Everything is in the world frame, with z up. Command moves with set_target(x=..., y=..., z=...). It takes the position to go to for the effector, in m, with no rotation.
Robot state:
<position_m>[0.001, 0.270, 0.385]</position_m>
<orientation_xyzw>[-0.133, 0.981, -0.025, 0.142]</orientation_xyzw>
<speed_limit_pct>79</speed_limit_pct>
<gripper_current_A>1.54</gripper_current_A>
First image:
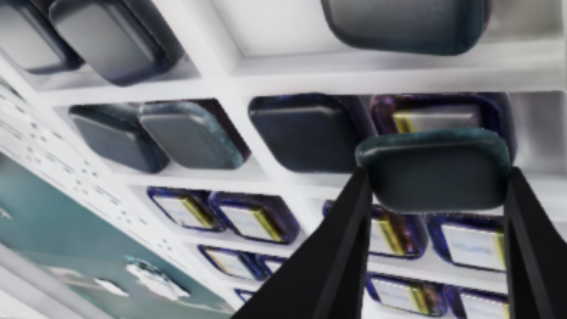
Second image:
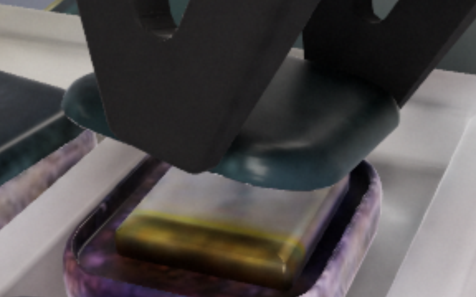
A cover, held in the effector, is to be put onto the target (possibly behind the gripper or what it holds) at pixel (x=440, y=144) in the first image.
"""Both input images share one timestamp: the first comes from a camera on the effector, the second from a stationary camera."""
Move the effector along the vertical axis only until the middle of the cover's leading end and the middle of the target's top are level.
set_target(x=0.001, y=0.270, z=0.372)
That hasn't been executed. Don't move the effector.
set_target(x=0.001, y=0.270, z=0.385)
